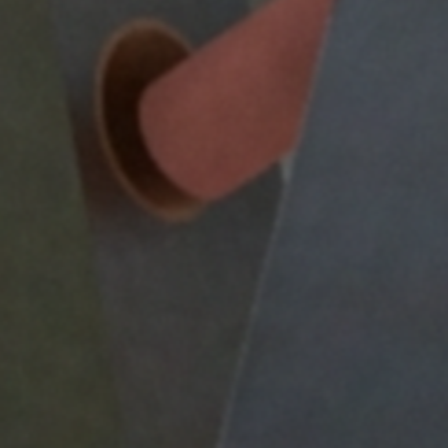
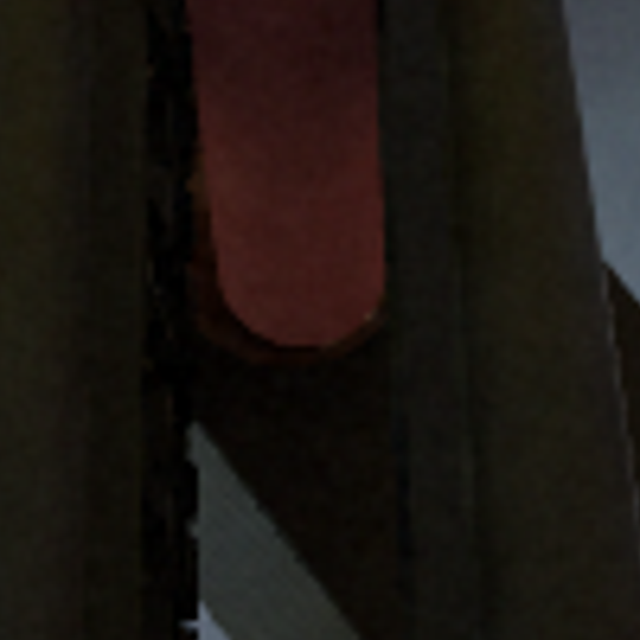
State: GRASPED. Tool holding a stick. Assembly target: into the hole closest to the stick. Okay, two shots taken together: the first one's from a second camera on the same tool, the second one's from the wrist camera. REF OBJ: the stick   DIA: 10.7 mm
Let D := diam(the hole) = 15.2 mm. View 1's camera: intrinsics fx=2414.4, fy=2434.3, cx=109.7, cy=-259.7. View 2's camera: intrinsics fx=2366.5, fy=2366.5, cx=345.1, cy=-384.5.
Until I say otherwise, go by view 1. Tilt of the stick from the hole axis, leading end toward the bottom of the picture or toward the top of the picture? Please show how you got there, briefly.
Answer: Leading end at (185, 140)
10 mm back along its center line: (270, 83)
If it were straight, that would be at (282, 115)
The difference has a component of 34.3 px toward the top of the picture
At about 12.83 px/mm, that's 34.3 / 12.83 = 2.7 mm
Its back end leans asin(2.7 / 10) = 16° that way, so its leading end points toward the bottom of the picture
Answer: down
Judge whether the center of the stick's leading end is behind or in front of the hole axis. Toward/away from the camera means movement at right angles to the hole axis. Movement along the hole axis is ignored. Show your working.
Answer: View 1: leading end at (185, 140), hole at (162, 118)
View 2: leading end at (302, 265), hole at (287, 232)
Let g be the gap along the axis, d the offset away from view 1's camera, and s the offset downward in view 1
s ≈ 2.2 mm
In view 1 it looks 1.4 mm out along the axis: 0.79 g + 0.61 d = 1.4
In view 2 it looks -1.0 mm out along the axis: 0.25 g + 0.96 d - 0.09 s = -1.0
Solving: g = 3.0 mm, d = -1.6 mm
Answer: in front
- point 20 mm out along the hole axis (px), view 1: (357, 65)
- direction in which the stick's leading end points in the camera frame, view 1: [-0.66, 0.54, 0.52]
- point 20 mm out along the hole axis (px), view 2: (342, 161)
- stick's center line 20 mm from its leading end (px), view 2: (292, 131)
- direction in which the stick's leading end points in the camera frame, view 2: [0.01, 0.60, 0.80]
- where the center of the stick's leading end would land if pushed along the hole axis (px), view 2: (295, 274)
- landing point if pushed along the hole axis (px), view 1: (157, 148)
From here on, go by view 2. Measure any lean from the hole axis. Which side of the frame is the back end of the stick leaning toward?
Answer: Left
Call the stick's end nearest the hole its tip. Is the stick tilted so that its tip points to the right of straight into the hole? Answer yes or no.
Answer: yes
